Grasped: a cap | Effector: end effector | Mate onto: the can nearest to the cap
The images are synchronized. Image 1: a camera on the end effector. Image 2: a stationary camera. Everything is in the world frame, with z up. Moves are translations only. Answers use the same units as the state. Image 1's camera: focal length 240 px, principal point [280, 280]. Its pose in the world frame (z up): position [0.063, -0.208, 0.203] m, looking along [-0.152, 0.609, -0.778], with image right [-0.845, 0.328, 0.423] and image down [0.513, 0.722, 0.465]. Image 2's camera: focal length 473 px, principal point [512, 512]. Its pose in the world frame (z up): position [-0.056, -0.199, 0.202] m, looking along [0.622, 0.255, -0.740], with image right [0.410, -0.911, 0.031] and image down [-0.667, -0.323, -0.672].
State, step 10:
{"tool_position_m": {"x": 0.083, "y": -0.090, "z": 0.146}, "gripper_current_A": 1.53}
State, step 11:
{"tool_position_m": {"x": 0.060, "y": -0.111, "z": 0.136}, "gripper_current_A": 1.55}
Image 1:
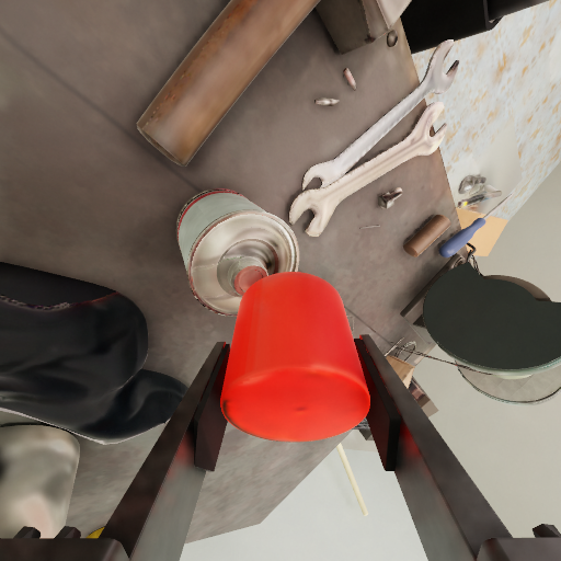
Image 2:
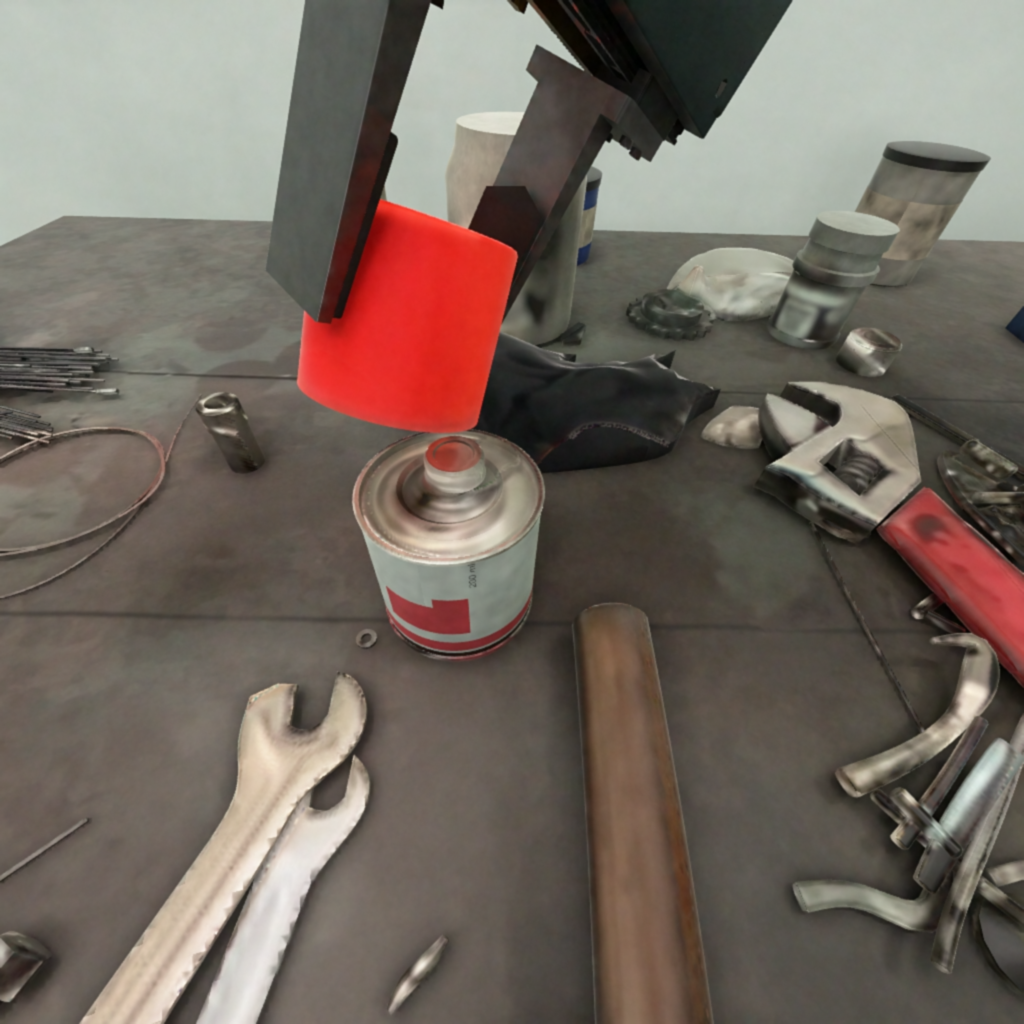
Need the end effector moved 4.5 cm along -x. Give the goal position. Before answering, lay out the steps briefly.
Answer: Now at {"x": 0.060, "y": -0.111, "z": 0.136}
Move by {"x": -0.045, "y": 0.000, "z": 0.000}
x: 0.060 - 0.045 = 0.015
y: -0.111 + 0.000 = -0.111
z: 0.136 + 0.000 = 0.136
Answer: {"x": 0.015, "y": -0.111, "z": 0.136}
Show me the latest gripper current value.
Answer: 1.55 A
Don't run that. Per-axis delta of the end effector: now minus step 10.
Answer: {"x": -0.023, "y": -0.021, "z": -0.010}
